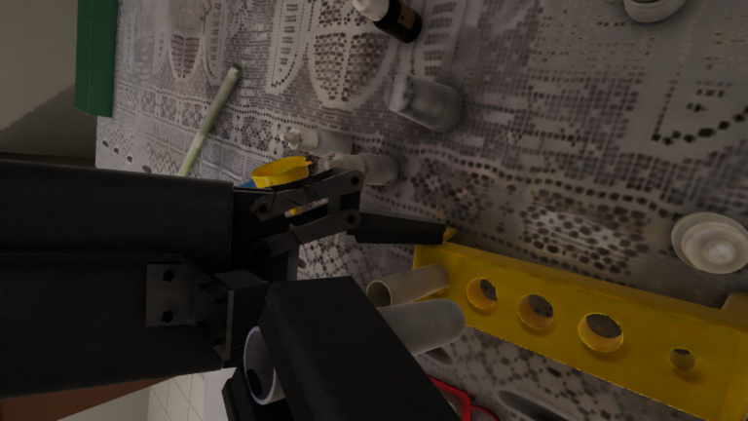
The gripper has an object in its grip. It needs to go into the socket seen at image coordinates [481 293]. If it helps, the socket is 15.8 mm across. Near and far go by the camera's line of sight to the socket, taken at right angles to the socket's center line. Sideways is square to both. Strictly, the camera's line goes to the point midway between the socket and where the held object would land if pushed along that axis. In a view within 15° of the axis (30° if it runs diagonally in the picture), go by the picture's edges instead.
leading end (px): (452, 318)
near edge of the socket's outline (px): (493, 286)
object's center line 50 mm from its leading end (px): (347, 343)
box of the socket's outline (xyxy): [467, 278, 496, 308]
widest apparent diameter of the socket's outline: 32 px
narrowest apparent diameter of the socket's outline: 27 px
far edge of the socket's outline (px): (469, 299)
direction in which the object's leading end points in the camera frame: [0.74, 0.07, 0.67]
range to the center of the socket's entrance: 20.1 cm
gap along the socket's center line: 60.6 mm
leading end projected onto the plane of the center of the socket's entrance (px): (507, 286)
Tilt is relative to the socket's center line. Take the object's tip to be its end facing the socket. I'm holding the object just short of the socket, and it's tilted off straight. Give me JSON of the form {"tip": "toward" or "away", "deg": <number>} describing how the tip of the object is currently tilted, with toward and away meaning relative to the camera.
{"tip": "toward", "deg": 3.7}
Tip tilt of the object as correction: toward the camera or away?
As correction, the tip should be tilted 3.7° away from the camera.
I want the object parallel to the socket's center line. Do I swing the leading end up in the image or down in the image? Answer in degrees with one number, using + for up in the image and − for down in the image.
+9.3
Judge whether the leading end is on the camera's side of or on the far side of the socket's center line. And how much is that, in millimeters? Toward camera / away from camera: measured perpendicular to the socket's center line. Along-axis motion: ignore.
camera's side, 14.7 mm
